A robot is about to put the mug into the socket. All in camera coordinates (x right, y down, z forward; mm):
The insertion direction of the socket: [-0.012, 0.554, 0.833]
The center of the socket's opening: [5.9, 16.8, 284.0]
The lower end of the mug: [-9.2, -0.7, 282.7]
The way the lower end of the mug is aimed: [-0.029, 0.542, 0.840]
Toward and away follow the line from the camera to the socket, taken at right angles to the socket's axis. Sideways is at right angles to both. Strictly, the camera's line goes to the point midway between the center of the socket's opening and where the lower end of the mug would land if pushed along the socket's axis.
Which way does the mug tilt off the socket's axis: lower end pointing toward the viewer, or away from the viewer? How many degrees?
Away, 1°
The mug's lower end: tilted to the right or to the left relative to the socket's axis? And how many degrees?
Left, 1°
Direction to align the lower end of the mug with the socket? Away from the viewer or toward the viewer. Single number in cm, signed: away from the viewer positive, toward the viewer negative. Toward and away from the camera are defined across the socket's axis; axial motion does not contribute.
-1.38
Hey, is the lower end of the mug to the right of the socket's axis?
No
